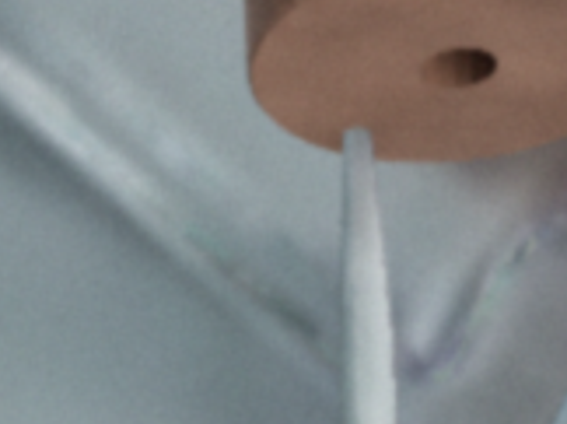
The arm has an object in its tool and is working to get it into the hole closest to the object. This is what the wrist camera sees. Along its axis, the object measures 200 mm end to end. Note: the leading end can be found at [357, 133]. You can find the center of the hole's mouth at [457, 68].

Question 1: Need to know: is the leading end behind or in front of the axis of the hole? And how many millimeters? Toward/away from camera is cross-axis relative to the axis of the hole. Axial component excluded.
5 mm behind
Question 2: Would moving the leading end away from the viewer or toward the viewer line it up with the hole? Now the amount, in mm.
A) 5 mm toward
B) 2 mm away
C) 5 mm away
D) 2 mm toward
A
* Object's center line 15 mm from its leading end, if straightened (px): [365, 278]
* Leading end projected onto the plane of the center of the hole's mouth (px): [356, 103]
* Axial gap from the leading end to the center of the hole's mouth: 3 mm
